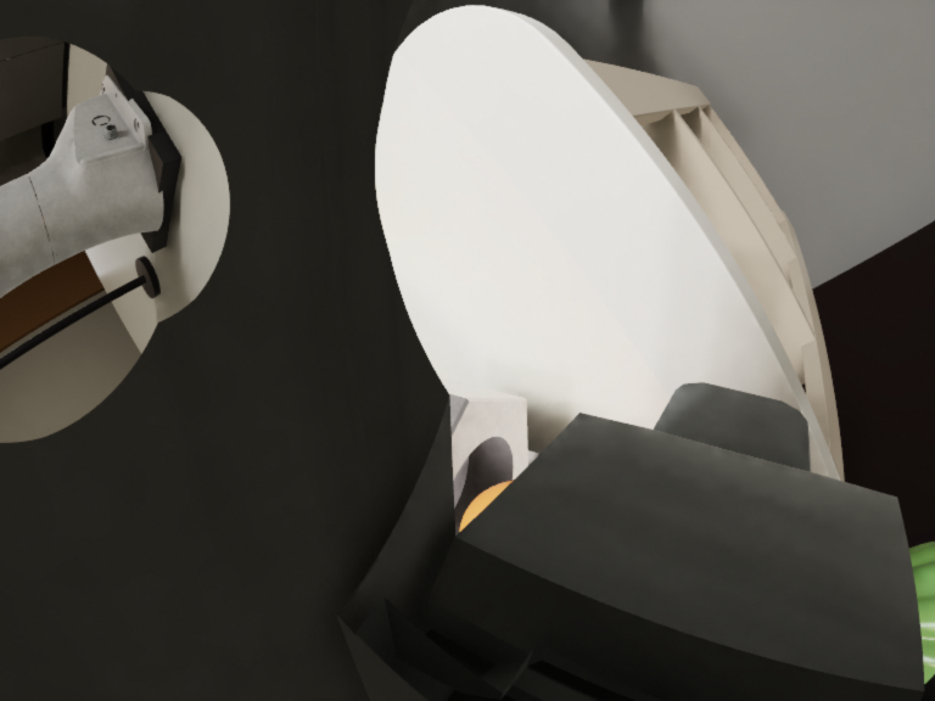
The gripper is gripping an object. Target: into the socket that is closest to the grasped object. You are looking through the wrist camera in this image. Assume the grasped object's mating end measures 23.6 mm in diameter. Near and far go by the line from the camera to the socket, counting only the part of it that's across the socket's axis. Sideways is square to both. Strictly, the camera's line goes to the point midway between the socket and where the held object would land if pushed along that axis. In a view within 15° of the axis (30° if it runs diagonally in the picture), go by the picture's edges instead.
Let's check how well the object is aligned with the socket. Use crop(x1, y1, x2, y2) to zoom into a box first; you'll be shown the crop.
crop(240, 370, 570, 700)
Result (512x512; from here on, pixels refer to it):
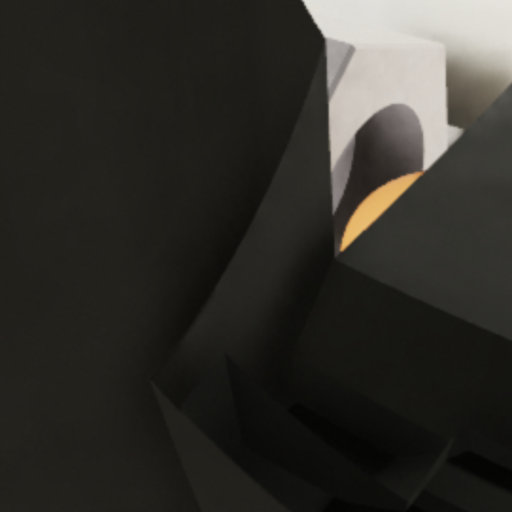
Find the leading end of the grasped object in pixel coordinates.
(354,230)
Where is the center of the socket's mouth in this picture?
(372,207)
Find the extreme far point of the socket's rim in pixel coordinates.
(408,222)
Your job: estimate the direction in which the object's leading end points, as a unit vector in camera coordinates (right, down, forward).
[-0.85, -0.17, 0.51]
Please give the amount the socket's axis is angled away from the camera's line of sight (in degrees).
66
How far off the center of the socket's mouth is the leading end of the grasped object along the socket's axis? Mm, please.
5 mm
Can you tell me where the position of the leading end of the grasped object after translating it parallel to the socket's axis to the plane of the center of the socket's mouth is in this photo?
(320,216)
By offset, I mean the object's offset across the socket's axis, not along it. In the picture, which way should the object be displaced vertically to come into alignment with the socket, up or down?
Up
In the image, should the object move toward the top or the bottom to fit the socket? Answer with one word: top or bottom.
top
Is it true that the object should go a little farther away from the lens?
Yes
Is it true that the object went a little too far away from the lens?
No
